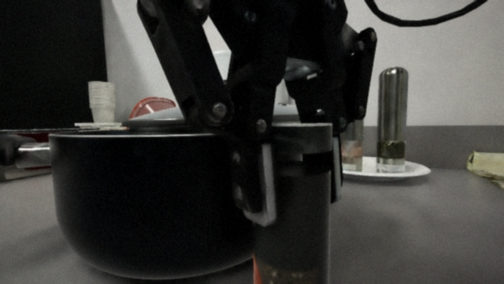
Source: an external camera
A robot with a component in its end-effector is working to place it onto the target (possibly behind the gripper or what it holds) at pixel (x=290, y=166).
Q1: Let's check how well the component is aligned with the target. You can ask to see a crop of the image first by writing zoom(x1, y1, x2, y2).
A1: zoom(180, 80, 330, 230)
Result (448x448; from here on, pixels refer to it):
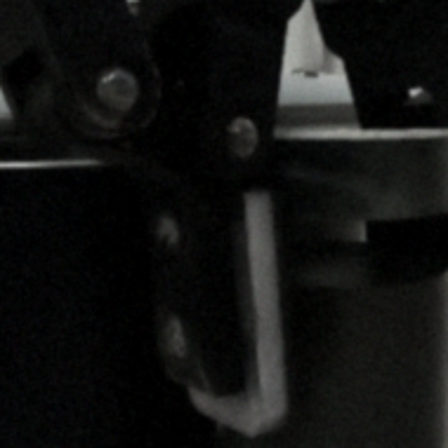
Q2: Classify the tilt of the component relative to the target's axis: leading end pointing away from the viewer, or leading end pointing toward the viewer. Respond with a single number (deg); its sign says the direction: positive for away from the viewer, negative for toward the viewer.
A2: 0.0
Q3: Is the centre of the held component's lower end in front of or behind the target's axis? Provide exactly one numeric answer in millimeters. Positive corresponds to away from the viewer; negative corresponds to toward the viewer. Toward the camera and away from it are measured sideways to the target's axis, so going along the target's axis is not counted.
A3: 0.5
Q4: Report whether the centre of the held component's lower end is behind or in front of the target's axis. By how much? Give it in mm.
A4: Behind, 0.5 mm
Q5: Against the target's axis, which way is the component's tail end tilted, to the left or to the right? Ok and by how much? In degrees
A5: 0.0 deg
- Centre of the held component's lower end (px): (331, 204)
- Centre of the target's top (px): (330, 259)
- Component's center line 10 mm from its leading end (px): (331, 147)
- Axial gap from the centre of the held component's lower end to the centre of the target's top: 9.7 mm
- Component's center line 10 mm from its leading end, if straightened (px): (331, 147)
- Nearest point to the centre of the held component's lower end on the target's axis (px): (330, 204)
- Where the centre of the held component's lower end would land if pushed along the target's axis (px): (331, 259)
